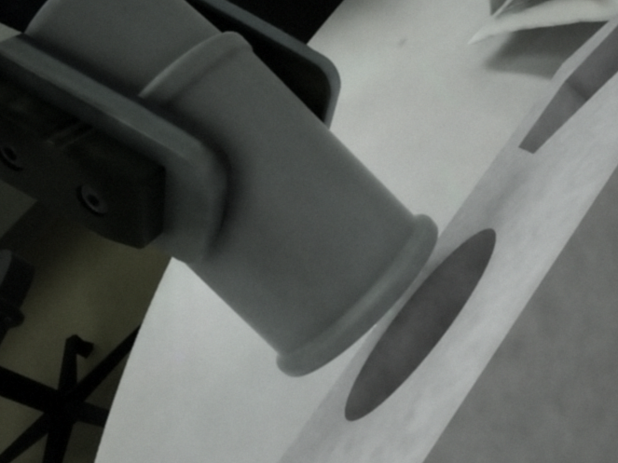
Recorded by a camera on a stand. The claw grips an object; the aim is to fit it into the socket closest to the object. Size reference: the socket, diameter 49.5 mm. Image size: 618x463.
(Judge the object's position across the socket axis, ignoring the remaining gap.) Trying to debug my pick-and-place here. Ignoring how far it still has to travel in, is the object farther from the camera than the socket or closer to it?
Farther
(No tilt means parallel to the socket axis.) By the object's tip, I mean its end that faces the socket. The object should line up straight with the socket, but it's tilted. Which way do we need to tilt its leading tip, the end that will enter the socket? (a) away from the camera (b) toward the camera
b
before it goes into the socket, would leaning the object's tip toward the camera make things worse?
no
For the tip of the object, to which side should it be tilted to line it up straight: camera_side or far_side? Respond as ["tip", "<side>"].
["tip", "camera_side"]
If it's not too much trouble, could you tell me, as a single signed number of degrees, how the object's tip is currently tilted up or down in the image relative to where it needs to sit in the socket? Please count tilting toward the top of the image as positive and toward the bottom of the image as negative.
-8°
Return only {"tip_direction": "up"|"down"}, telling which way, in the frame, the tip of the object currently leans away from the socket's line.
{"tip_direction": "down"}
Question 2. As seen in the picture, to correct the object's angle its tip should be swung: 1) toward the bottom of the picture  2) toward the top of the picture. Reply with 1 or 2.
2
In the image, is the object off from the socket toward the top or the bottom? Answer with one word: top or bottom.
bottom
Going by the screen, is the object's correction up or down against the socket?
The correction is up on the screen.
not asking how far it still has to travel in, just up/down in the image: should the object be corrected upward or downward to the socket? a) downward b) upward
b
